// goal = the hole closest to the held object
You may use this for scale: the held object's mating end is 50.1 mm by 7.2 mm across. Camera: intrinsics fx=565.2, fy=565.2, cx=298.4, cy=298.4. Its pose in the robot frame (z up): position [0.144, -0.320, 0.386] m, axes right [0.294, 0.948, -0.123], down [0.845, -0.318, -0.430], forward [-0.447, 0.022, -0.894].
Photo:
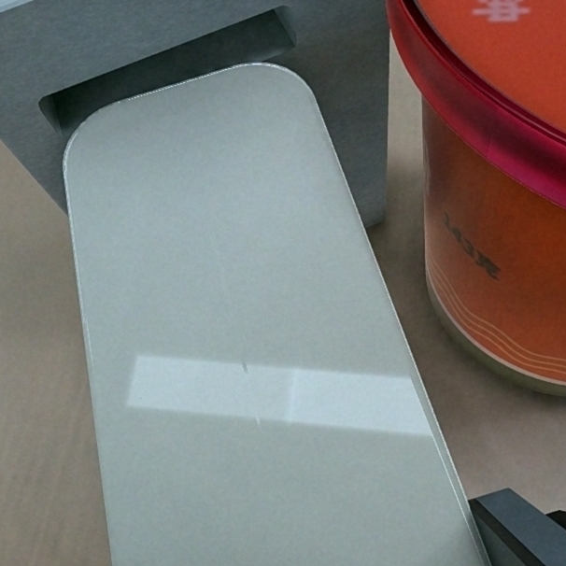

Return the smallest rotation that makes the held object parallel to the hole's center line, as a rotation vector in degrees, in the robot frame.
[0, -3, 6]

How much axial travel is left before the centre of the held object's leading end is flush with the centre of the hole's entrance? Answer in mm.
4.2 mm

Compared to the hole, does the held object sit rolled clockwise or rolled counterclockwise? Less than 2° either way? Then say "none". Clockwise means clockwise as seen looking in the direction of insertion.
none

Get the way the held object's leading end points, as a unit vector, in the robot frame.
[-1.00, 0.04, 0.05]

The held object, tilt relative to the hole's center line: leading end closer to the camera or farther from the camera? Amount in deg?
Closer, 3°

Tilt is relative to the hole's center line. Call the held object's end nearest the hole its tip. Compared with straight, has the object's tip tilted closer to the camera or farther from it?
Closer to the camera.

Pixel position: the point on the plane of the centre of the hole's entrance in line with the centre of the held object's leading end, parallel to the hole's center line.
(174, 79)

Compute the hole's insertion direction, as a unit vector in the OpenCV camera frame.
[-0.37, -0.82, 0.44]

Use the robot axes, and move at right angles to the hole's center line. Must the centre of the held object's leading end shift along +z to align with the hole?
Yes

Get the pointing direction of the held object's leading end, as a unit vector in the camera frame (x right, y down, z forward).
[-0.27, -0.88, 0.40]

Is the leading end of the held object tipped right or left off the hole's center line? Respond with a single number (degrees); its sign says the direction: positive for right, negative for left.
6

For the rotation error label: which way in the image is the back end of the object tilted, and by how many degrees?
Left, 6°

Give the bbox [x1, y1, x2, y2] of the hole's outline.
[33, 1, 297, 139]

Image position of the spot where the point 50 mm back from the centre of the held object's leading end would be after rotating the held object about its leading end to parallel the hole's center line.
(262, 293)

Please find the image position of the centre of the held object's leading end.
(179, 92)

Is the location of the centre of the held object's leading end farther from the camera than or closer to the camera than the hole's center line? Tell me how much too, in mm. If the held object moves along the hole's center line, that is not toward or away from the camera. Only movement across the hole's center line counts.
Farther, 1.7 mm

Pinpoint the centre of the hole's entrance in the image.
(172, 72)

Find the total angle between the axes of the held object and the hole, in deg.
7°
